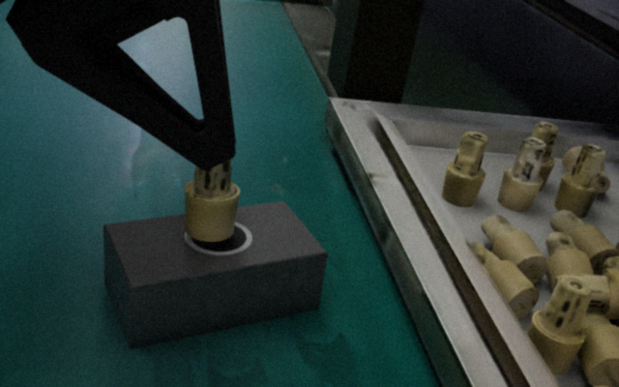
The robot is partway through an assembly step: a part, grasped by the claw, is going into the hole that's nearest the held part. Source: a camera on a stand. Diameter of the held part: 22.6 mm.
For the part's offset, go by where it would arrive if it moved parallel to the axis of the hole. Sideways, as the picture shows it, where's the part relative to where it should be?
Too far left
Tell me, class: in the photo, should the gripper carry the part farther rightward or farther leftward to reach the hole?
It should carry it farther rightward.
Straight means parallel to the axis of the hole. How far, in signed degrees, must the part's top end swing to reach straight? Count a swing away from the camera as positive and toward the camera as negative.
-5°
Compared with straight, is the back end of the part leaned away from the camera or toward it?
Away from the camera
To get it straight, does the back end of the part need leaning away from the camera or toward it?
Toward the camera
